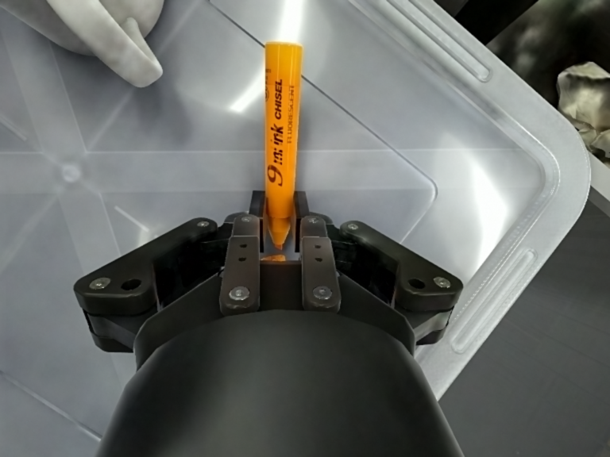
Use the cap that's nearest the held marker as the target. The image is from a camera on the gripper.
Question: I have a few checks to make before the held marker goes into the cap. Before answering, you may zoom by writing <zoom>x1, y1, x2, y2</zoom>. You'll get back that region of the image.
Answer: <zoom>220, 180, 320, 280</zoom>
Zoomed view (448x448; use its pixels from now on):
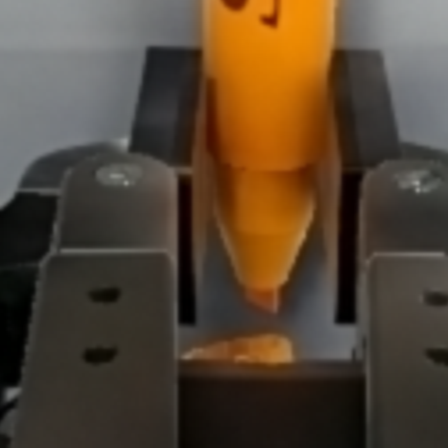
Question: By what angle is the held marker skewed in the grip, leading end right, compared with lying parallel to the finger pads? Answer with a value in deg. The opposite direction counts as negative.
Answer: 0
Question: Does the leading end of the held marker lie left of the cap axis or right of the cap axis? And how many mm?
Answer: right, 5.4 mm
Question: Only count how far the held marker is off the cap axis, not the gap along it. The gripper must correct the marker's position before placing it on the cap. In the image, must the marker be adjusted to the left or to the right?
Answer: To the left
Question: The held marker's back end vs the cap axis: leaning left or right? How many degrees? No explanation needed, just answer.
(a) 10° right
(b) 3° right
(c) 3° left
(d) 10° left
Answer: a
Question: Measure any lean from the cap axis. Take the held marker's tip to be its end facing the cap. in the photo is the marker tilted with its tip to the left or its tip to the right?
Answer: left
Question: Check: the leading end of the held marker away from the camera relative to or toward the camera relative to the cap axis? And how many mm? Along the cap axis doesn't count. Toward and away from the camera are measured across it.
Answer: Can't tell exactly from this view: somewhere between 5.0 mm toward and 7.0 mm away. A closer look or another angle would help.
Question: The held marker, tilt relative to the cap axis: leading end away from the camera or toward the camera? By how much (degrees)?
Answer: away, 22°
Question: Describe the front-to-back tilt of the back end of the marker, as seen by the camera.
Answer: Leaning toward the camera
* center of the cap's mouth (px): (234, 349)
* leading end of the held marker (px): (265, 309)
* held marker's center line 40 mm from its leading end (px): (272, 52)
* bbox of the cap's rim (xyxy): [188, 337, 279, 361]
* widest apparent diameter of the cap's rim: 93 px
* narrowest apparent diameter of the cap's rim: 17 px
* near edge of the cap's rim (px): (235, 357)
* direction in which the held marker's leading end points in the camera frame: [-0.06, 0.89, 0.44]
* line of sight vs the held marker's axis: 60°
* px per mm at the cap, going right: 6.8
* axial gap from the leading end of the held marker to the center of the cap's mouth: 4.9 mm
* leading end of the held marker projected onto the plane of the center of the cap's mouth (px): (270, 342)
